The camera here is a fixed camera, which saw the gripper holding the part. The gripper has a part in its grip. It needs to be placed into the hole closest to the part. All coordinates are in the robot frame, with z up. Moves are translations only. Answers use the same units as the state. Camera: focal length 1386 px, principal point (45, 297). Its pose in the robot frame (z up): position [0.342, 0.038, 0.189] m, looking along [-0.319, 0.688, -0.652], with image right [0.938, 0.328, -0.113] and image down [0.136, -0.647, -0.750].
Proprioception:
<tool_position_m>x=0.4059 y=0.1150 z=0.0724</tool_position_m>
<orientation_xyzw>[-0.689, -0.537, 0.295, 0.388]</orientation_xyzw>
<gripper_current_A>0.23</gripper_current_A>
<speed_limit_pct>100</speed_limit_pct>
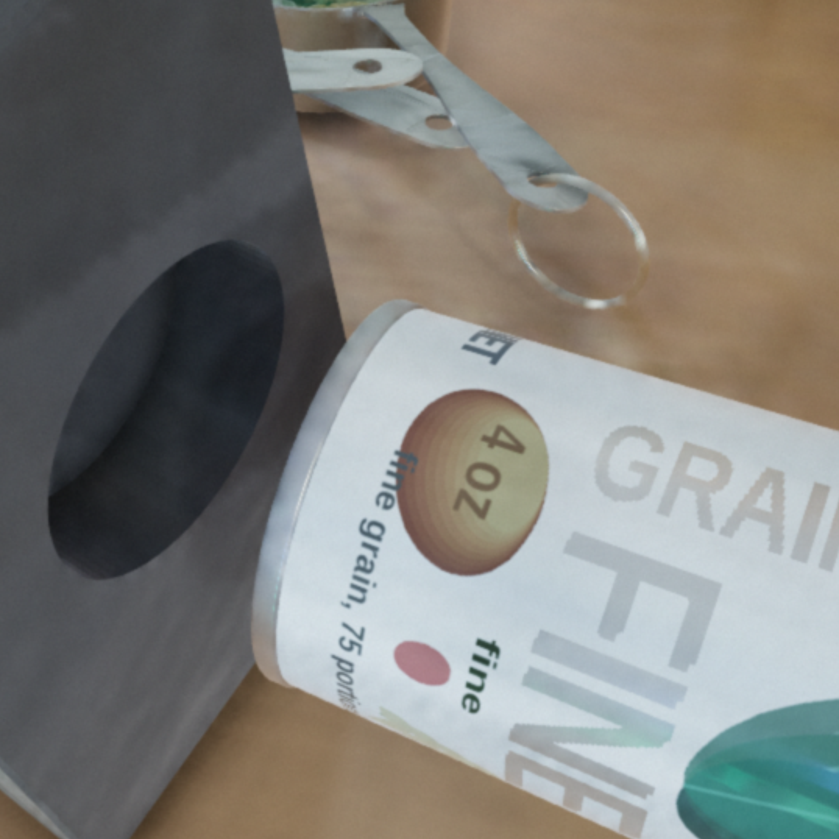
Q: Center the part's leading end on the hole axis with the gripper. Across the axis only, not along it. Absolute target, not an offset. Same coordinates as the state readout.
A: x=0.4057 y=0.1146 z=0.0707
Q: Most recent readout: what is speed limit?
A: 100%
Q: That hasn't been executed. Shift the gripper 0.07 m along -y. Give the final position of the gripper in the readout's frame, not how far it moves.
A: x=0.4059 y=0.0450 z=0.0724
